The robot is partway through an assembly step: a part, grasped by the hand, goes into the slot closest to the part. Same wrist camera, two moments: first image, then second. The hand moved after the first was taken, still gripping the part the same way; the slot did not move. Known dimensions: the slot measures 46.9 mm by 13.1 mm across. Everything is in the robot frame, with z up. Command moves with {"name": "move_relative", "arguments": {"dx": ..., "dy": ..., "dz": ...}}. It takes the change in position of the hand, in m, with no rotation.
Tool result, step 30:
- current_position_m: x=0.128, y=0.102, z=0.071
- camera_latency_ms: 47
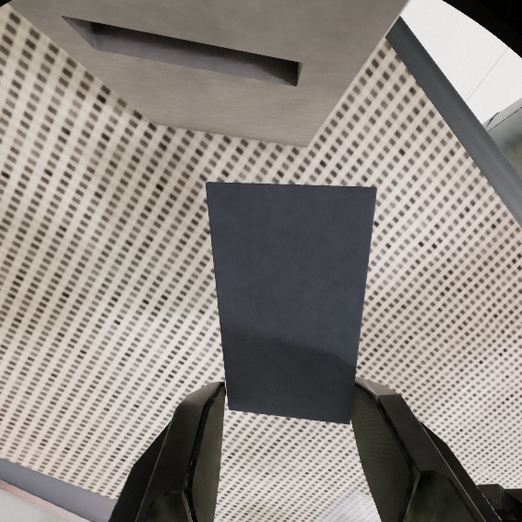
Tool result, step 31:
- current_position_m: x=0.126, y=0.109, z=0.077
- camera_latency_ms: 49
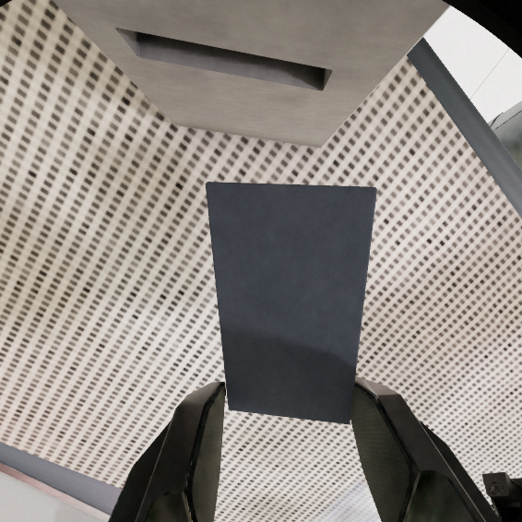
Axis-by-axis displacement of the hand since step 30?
x=-0.002, y=0.007, z=0.006

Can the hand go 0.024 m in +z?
{"name": "move_relative", "arguments": {"dx": 0.000, "dy": 0.000, "dz": 0.024}}
